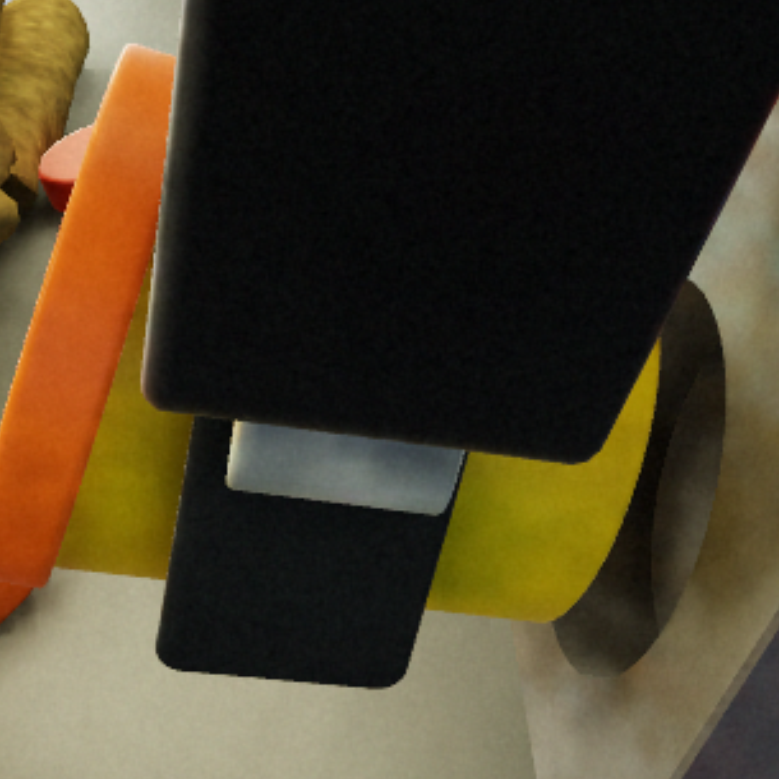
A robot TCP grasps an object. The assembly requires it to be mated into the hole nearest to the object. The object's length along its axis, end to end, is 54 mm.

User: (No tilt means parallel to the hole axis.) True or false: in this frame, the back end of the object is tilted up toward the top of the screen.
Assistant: True
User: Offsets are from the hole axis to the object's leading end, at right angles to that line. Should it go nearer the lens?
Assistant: Yes
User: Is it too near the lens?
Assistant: No
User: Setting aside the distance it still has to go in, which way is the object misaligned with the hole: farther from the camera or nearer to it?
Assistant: Farther
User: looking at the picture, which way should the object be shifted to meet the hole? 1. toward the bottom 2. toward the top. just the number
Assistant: 1
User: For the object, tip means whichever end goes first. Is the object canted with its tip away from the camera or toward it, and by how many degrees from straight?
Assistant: Tip toward the camera, 3°
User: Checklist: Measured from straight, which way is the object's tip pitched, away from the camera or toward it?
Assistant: The tip is pitched 3° toward the camera.
